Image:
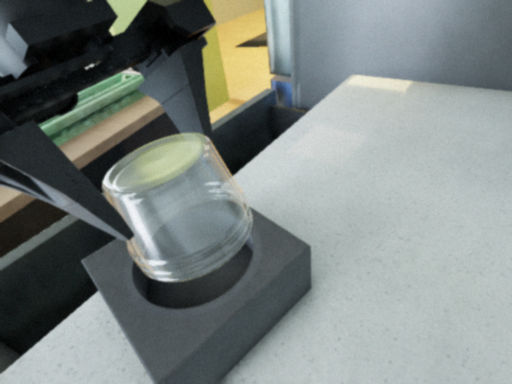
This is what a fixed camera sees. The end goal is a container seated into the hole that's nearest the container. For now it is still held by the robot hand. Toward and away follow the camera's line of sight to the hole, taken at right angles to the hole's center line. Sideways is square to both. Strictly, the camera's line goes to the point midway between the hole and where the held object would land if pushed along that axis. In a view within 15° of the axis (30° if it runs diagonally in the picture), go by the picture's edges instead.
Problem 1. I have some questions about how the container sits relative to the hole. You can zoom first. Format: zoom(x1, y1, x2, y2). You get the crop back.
zoom(80, 130, 330, 380)
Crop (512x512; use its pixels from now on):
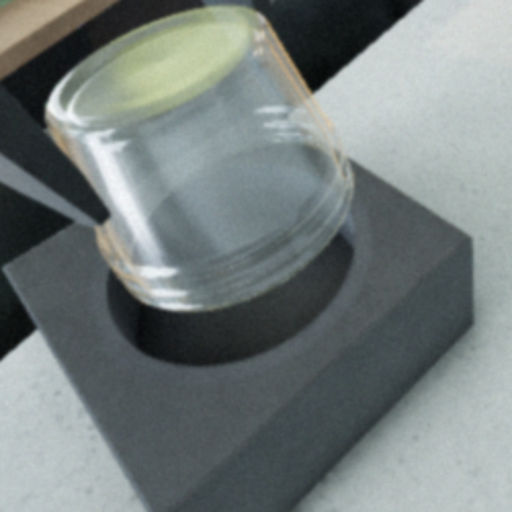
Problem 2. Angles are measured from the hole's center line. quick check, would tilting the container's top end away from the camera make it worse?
yes
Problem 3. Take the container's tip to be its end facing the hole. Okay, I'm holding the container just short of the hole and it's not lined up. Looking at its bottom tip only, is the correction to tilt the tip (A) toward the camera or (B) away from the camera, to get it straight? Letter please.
B
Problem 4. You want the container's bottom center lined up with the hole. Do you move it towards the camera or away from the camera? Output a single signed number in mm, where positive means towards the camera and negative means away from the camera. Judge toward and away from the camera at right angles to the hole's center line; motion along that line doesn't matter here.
6.2
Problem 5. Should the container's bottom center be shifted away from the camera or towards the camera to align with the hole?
towards
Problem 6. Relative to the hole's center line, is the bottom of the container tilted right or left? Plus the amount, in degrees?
6° right
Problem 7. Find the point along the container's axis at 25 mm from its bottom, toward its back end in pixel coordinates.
[209, 159]
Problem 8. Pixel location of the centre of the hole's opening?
[232, 250]
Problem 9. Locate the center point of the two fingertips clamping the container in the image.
[193, 136]
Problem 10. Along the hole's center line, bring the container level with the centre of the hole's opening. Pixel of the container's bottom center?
[244, 230]
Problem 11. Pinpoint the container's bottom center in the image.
[239, 215]
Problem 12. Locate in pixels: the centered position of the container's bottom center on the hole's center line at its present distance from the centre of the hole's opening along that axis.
[225, 234]
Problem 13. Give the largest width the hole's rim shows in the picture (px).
260
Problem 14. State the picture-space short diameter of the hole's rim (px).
185
